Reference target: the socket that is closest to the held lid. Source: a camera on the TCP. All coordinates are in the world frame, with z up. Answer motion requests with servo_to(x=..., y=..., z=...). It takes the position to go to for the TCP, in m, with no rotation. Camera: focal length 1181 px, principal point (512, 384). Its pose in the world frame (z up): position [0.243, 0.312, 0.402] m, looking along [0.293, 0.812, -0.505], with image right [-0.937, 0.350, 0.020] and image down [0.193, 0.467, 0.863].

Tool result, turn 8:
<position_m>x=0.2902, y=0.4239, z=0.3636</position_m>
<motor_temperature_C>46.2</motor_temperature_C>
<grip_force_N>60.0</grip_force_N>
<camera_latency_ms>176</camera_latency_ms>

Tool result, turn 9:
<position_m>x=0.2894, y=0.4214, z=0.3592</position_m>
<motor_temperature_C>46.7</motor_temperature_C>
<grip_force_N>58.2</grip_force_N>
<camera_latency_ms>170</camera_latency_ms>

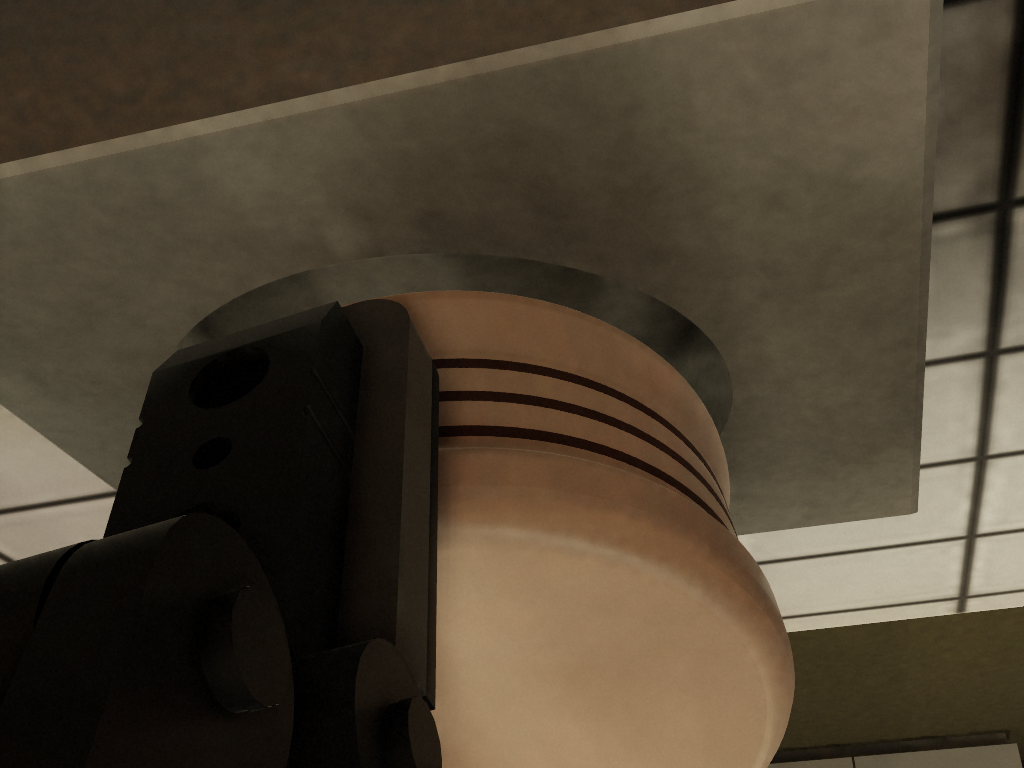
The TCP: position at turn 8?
x=0.2902, y=0.4239, z=0.3636

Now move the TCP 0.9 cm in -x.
servo_to(x=0.2804, y=0.4214, z=0.3592)

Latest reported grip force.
58.2 N
